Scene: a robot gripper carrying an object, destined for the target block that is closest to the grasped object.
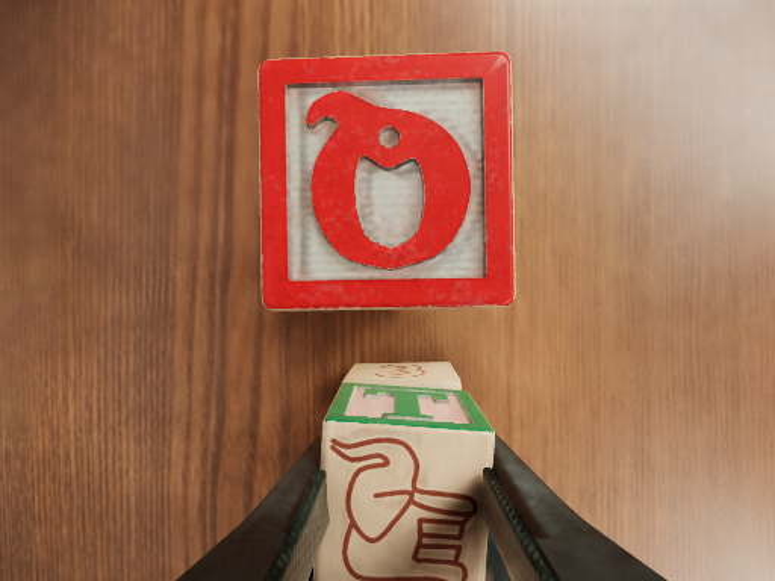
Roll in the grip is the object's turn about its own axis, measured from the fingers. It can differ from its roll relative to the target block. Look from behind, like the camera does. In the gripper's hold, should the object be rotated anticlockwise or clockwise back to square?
It should be rotated anticlockwise by 6 degrees.

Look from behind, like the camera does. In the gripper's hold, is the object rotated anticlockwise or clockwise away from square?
It's rotated clockwise by 6 degrees.

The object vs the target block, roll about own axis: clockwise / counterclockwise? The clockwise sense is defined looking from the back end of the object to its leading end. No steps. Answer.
clockwise

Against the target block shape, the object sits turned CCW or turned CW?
CW

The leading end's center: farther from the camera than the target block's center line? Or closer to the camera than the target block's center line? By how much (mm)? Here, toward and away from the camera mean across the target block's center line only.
closer, 0.1 mm
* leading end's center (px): [400, 449]
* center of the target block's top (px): [402, 441]
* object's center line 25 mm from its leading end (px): [402, 500]
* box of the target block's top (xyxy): [339, 380, 465, 502]
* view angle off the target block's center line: 18°
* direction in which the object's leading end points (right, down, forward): [0.01, -0.02, 1.00]
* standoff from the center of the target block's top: 6.0 mm
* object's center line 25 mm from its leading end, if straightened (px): [399, 497]
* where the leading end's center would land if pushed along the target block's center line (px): [400, 440]
